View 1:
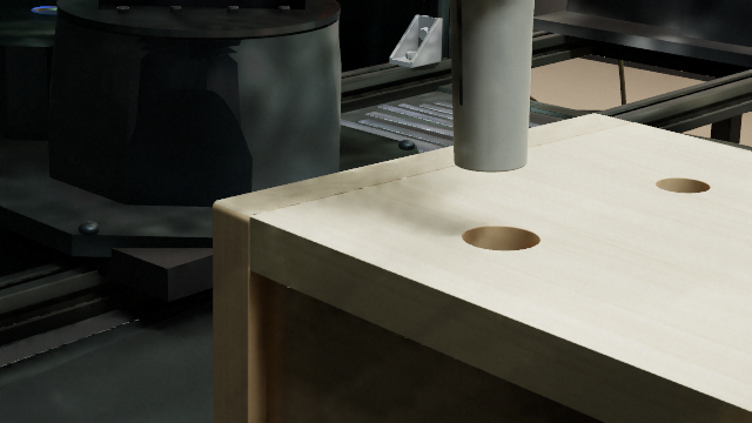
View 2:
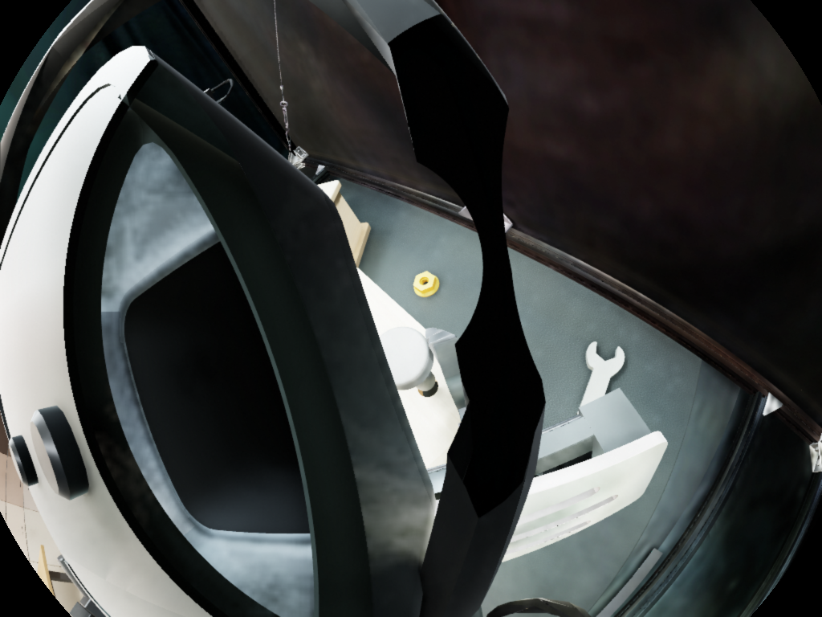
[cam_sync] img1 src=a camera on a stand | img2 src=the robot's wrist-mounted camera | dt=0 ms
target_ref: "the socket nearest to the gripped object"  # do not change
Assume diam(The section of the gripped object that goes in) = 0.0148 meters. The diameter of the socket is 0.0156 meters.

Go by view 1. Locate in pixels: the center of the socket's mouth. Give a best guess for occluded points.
[501, 238]
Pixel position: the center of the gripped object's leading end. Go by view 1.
[490, 163]
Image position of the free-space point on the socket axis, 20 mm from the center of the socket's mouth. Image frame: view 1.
[505, 141]
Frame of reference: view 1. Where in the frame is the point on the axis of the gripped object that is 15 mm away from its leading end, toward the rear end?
[491, 88]
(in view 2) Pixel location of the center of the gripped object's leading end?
[425, 380]
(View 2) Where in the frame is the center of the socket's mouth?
[427, 386]
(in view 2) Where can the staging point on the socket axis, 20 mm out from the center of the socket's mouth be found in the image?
[419, 379]
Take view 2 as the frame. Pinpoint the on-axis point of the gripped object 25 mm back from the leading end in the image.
[414, 370]
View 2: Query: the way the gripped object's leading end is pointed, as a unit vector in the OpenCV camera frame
[0.30, 0.45, 0.84]
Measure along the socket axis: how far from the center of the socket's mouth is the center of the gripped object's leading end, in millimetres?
15.4 mm
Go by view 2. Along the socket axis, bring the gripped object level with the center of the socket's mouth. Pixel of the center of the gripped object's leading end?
[431, 386]
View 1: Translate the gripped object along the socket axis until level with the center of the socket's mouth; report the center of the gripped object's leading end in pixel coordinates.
[487, 237]
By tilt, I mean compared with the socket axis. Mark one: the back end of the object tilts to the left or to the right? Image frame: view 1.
left
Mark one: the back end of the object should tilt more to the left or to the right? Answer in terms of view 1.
right
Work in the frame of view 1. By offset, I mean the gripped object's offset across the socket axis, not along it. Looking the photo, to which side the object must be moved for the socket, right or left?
Right
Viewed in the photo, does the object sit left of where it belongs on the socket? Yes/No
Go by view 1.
Yes
